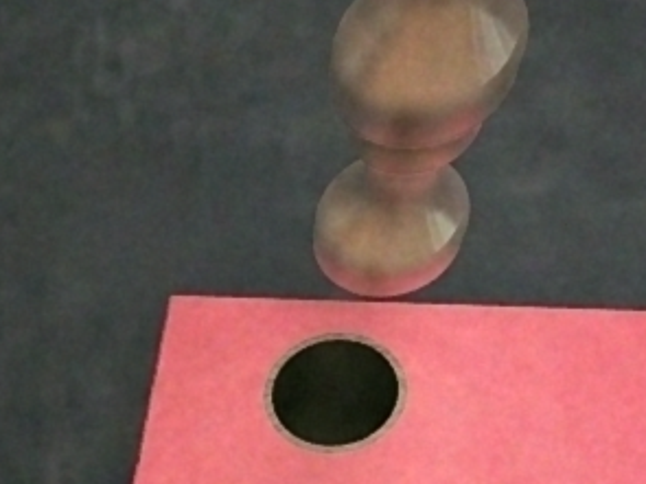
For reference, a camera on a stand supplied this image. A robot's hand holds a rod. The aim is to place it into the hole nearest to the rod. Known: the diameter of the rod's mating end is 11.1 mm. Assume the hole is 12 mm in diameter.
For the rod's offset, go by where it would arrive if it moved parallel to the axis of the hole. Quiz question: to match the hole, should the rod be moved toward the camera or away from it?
Toward it
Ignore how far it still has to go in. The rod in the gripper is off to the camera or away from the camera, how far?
Away from the camera, 2 mm.
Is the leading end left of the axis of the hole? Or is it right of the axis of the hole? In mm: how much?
right, 2 mm
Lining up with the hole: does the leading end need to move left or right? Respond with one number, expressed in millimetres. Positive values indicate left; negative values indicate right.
2
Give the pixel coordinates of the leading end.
(384, 242)
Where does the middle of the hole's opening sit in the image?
(334, 392)
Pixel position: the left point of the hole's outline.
(272, 386)
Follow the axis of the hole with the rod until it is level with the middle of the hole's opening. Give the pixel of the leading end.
(356, 373)
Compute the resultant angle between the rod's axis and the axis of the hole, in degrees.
1.2°
